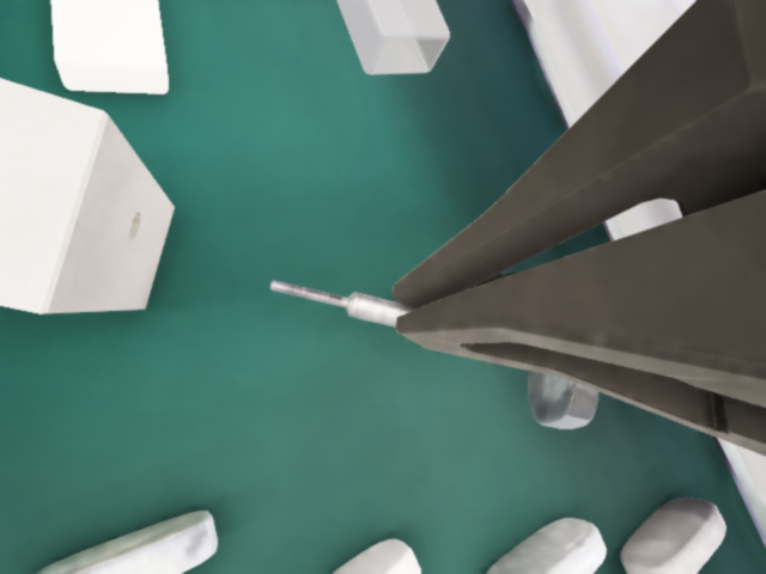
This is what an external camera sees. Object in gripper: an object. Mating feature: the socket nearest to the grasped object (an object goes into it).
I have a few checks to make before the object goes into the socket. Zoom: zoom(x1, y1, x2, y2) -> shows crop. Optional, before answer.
zoom(30, 0, 480, 450)
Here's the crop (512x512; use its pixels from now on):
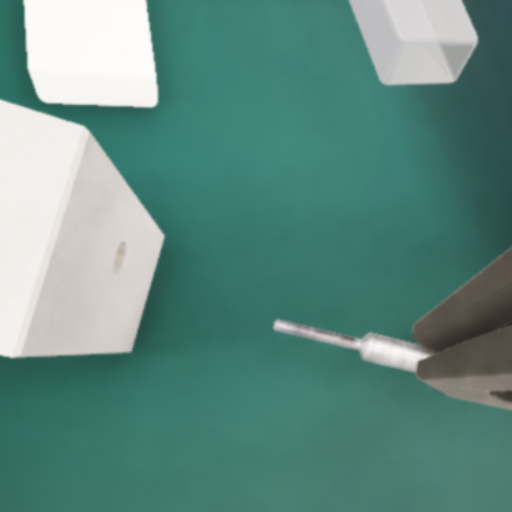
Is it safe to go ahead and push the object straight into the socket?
Not yet. Move the object 4.9 mm toward the top of the picture. Then push it straight in.
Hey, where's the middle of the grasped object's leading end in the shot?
(273, 324)
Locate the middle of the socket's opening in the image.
(119, 257)
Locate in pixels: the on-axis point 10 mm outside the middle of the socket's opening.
(176, 272)
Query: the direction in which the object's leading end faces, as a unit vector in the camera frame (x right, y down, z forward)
[-0.94, -0.24, -0.24]
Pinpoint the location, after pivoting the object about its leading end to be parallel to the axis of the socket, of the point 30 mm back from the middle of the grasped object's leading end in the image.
(414, 359)
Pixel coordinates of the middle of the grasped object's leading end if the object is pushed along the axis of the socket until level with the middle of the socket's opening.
(113, 283)
